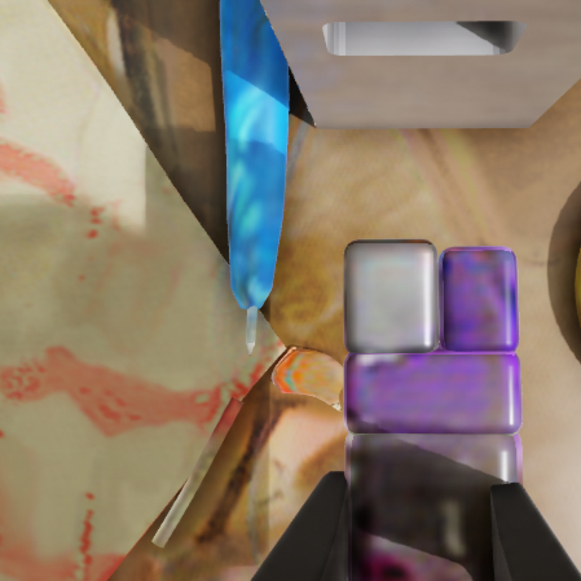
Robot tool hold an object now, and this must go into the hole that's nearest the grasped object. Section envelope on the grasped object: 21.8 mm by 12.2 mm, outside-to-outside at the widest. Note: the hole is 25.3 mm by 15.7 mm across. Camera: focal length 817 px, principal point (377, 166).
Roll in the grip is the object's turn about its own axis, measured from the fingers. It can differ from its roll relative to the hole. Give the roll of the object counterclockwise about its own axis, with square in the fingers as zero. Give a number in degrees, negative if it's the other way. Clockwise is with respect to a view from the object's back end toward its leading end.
0

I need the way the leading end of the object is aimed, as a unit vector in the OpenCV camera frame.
[-0.01, -0.99, 0.13]

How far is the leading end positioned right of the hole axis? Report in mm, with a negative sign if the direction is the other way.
0

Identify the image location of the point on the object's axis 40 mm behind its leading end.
(432, 563)

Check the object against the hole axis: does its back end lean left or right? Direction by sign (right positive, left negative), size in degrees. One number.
0

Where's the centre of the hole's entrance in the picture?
(422, 39)

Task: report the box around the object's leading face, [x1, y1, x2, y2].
[344, 237, 510, 242]

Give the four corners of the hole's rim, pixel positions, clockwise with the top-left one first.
(320, 22), (530, 20), (509, 54), (328, 55)

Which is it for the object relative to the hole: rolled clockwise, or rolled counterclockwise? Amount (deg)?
counterclockwise, 3 degrees

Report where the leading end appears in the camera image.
(427, 239)

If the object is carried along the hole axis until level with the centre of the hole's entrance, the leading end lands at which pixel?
(424, 46)

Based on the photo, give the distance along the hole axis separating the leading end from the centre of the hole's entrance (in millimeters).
26 mm
